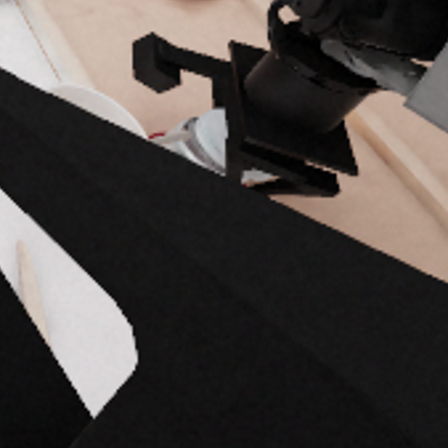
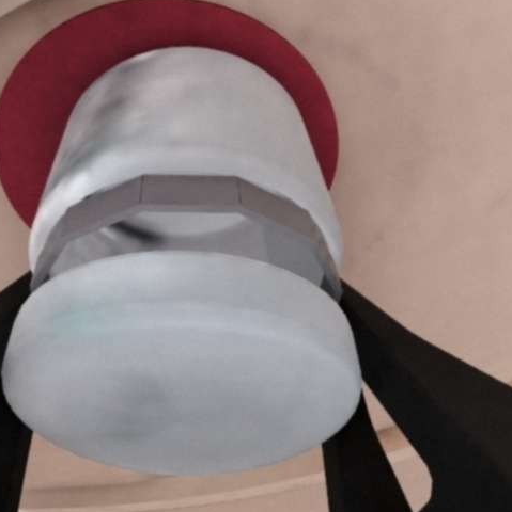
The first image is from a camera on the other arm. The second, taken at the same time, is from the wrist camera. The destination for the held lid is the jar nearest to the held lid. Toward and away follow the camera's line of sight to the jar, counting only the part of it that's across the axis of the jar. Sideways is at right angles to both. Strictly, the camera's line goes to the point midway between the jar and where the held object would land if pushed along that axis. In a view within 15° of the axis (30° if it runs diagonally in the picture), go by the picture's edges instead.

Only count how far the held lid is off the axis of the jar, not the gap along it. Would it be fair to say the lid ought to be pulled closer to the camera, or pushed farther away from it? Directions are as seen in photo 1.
pulled
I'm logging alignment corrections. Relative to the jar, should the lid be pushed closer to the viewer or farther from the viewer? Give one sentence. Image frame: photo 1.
It should be pushed closer to the viewer.
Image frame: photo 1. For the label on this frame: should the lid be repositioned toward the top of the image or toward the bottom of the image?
Top
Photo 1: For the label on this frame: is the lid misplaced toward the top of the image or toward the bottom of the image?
Bottom
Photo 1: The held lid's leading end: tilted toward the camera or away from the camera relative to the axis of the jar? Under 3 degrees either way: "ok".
ok
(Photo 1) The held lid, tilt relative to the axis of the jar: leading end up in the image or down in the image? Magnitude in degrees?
1 degree up
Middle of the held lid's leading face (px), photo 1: (234, 145)
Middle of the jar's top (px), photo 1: (220, 143)
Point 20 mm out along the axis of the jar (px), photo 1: (234, 132)
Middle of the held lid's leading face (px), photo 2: (182, 366)
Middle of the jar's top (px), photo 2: (186, 318)
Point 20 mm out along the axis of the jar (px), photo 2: (187, 421)
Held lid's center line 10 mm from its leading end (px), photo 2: (180, 415)
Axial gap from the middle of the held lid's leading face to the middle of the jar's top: 5 mm
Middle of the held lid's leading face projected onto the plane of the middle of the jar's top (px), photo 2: (182, 344)
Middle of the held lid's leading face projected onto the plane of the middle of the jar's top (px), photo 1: (231, 148)
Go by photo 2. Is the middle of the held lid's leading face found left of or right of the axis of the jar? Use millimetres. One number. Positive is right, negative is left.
-1
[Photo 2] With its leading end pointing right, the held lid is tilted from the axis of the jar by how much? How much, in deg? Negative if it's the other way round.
1
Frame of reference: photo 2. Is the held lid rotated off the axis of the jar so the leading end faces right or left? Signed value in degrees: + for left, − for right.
-1
